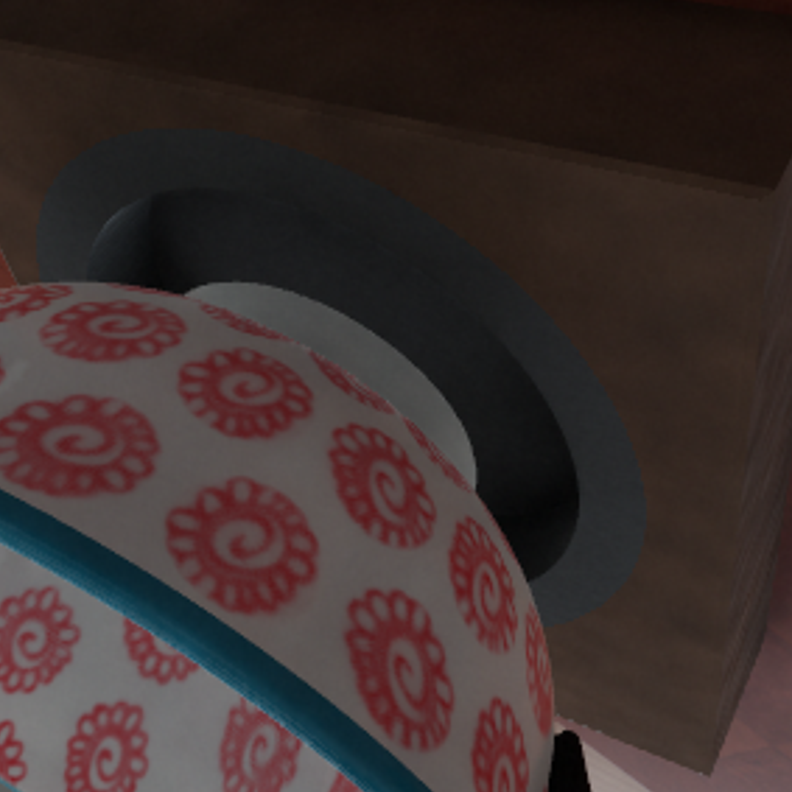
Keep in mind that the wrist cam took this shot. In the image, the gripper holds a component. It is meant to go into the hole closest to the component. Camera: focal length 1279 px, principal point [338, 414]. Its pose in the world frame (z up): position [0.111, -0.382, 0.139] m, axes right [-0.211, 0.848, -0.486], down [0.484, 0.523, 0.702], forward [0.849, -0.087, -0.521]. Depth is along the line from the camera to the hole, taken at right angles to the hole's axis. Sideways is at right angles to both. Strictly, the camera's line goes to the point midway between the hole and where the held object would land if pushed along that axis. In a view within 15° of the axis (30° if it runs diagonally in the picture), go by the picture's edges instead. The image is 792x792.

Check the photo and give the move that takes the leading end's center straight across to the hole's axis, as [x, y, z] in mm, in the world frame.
[9.1, -0.7, 0.0]
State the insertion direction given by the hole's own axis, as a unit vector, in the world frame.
[0.00, 0.00, -1.00]
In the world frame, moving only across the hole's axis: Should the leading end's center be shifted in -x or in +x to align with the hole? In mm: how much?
9.1 mm +x
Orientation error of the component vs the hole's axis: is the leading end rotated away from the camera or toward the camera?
toward
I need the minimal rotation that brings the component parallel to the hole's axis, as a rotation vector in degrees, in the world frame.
[1, -3, 0]
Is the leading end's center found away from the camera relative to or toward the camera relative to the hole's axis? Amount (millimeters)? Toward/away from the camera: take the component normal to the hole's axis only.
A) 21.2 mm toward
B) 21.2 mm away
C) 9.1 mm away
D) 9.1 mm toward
D
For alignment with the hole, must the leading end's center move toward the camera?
no
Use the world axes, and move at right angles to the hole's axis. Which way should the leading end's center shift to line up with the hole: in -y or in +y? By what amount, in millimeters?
0.7 mm -y
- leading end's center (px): [320, 406]
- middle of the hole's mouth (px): [318, 413]
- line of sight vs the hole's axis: 59 deg
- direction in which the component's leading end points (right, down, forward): [0.48, -0.73, 0.48]
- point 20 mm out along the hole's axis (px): [249, 511]
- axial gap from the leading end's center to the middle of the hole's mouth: 4.2 mm
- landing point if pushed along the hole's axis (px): [334, 385]
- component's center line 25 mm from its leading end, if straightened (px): [228, 536]
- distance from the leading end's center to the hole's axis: 9.1 mm
